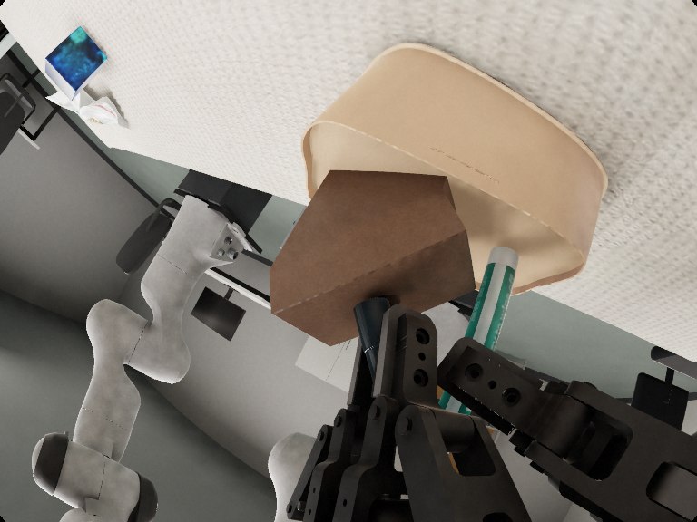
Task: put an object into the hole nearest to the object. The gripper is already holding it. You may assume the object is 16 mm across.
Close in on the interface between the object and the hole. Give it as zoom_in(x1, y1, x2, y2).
zoom_in(320, 250, 430, 360)
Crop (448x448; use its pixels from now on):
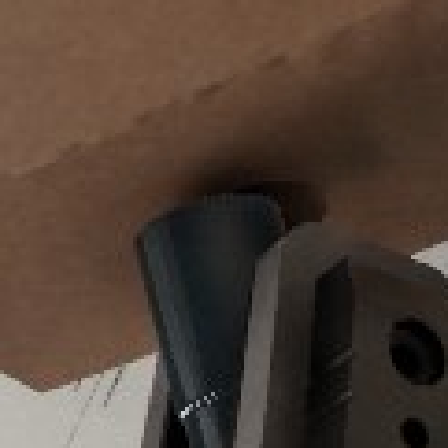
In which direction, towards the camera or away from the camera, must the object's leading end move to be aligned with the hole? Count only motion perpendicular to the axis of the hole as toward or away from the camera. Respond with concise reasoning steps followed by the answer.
Leading end at (205, 226), hole at (255, 222)
Gap along the axis ≈ 3.1 mm
Pushed straight in, it lands at (199, 202)
Its miss has a component of 35.0 px towards the camera
Scale that way ≈ 4.25 px/mm
Offset = 35.0 / 4.25 = 8.2 mm
Final answer: away
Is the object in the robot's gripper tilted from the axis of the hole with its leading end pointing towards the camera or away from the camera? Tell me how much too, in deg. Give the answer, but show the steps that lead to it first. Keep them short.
If it were straight, the object would be seen about 62° from end-on
It's seen about 69° from end-on
Its rear end leans 69 - 62 = 7° away from the camera, so its leading end points towards the camera
Final answer: 7° towards
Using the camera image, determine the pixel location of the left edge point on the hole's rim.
(181, 243)
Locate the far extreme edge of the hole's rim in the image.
(263, 255)
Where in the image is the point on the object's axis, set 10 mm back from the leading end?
(229, 314)
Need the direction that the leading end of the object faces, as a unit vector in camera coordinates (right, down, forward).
[-0.22, -0.84, 0.50]
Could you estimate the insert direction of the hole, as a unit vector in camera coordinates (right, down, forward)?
[-0.18, -0.78, 0.60]
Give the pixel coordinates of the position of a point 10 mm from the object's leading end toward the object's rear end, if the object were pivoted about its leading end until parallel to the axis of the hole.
(227, 310)
